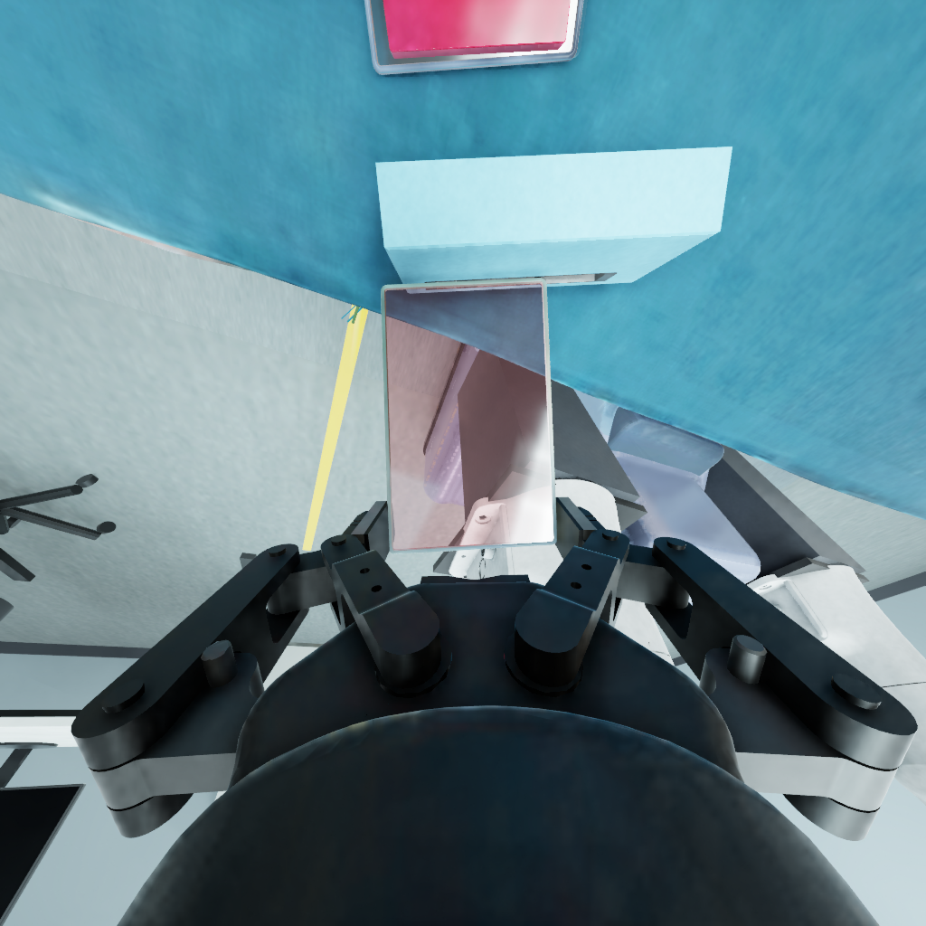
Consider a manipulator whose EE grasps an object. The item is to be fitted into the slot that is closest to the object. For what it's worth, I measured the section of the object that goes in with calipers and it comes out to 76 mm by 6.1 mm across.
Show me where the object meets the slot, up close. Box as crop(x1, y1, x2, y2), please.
crop(200, 180, 730, 710)
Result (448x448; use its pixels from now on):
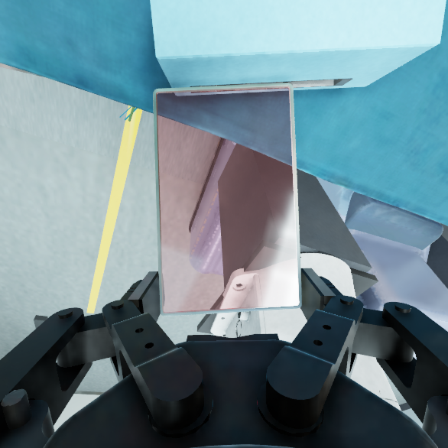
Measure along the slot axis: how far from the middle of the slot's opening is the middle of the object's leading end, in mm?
2 mm
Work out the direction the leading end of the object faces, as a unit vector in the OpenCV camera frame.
[-0.04, -1.00, -0.06]
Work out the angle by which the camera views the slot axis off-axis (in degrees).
74°
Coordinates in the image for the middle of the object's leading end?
(221, 87)
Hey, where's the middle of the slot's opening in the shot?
(269, 85)
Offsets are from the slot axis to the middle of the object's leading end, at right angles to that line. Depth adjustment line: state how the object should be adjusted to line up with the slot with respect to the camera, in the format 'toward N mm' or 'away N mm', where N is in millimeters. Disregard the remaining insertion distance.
away 12 mm
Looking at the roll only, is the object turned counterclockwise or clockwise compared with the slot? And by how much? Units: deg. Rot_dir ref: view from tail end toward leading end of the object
Counterclockwise, 2°
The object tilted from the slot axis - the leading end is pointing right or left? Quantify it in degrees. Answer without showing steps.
Left, 1°
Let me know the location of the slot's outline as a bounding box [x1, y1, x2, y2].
[199, 79, 343, 92]
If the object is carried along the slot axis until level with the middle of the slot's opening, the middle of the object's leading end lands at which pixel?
(221, 83)
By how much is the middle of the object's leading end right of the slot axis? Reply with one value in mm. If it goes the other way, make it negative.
-27
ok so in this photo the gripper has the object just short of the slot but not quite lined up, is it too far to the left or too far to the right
too far to the left
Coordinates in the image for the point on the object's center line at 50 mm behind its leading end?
(225, 180)
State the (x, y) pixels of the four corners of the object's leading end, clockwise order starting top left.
(152, 87), (291, 80), (288, 86), (156, 93)
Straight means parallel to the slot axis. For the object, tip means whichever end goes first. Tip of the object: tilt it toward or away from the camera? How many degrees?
Toward, 11°
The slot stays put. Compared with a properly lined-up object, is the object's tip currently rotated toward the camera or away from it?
The tip is rotated 11° away from the camera.
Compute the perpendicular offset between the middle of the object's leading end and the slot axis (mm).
29 mm
